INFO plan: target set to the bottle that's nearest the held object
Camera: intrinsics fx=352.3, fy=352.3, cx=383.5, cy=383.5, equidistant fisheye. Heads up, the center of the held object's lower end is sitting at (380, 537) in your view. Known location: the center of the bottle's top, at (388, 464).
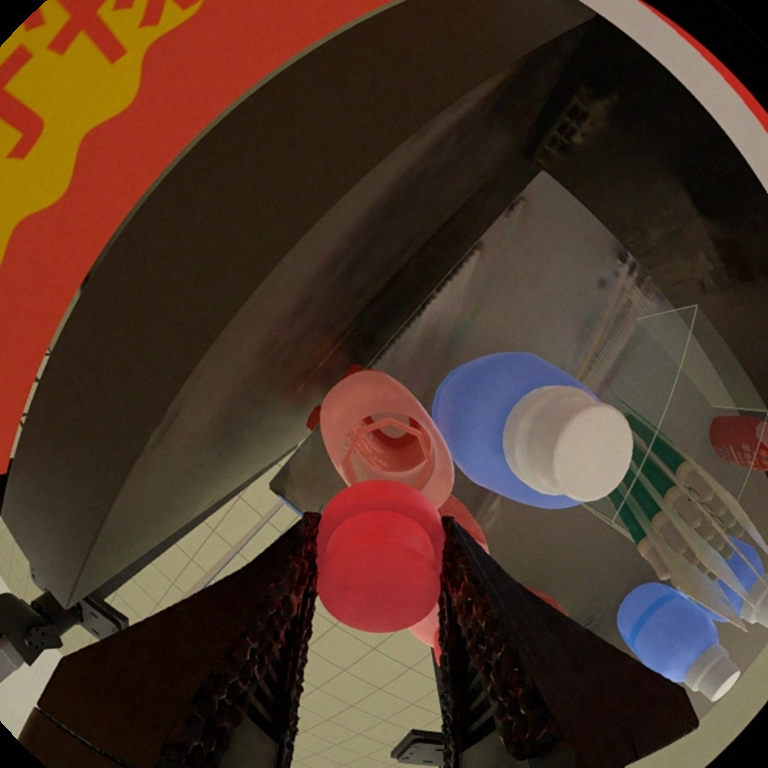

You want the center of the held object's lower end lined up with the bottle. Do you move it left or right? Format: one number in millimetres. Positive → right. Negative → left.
2
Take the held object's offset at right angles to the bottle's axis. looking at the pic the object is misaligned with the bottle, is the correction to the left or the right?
to the right
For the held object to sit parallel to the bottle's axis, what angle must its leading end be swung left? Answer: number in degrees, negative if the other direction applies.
0
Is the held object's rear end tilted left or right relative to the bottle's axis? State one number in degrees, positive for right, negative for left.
0
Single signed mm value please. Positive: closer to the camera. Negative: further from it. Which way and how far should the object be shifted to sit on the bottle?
17
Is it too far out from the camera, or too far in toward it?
Too far out from the camera, 17 mm.
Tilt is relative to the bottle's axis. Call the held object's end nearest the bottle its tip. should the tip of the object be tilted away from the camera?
yes
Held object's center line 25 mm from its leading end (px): (378, 588)
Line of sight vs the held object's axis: 29°
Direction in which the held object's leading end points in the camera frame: [0.01, -0.08, 1.00]
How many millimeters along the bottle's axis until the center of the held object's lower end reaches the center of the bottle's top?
Unclear from nearly end-on: probably 16 to 29 mm. A side view would help.
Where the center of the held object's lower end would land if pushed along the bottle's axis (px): (381, 510)
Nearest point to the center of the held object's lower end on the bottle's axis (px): (388, 483)
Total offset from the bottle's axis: 17 mm
